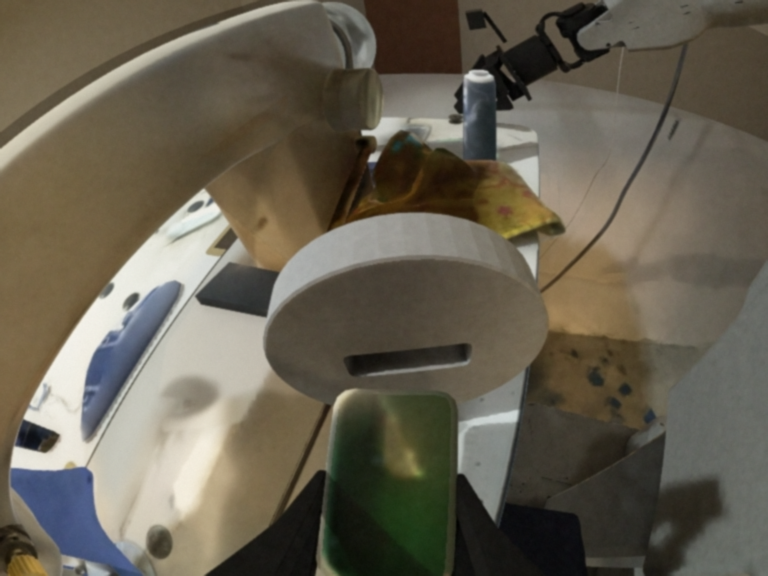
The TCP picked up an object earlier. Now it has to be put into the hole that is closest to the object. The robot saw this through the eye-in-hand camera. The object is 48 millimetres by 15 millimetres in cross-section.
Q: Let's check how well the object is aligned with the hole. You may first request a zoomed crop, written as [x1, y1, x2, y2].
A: [230, 186, 620, 576]
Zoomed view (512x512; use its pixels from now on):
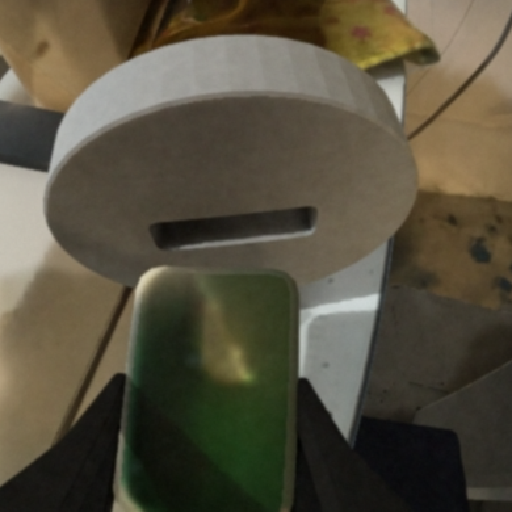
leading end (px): x=219, y=272
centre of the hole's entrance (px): x=234, y=230
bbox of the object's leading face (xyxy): [148, 262, 287, 279]
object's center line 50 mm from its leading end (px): x=207, y=437
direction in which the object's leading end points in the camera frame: [0.07, -0.83, 0.56]
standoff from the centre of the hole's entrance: 12 mm
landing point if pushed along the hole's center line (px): x=217, y=238
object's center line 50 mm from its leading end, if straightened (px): x=229, y=437

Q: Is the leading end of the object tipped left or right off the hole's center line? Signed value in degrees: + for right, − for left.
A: 7.0

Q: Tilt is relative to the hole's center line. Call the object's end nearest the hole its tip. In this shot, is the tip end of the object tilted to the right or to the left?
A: It's tilted to the right.

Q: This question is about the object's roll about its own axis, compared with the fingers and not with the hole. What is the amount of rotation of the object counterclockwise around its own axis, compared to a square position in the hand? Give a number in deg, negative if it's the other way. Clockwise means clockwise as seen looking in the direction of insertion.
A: 7.4

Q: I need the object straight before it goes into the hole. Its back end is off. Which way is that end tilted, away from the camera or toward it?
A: Away from the camera.

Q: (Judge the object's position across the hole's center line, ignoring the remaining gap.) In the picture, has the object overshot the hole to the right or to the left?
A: It has overshot to the left.

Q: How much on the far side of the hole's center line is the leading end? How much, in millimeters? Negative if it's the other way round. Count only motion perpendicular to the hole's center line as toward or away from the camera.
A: 4

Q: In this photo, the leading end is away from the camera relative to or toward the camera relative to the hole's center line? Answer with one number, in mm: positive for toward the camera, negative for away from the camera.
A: -4
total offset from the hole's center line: 7 mm
